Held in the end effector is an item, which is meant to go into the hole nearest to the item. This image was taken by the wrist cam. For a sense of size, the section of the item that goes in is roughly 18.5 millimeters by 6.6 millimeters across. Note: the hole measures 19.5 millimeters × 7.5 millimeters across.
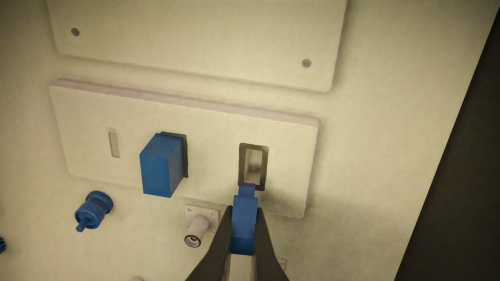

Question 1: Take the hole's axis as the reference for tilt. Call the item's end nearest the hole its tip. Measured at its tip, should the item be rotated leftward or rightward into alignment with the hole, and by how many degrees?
Rightward, 9°

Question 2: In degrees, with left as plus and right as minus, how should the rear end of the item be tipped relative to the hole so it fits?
+9°

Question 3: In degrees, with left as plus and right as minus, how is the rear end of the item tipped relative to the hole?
-9°

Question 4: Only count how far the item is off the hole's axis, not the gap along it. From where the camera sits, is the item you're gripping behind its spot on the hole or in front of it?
Behind

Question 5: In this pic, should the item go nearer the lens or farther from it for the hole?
Nearer
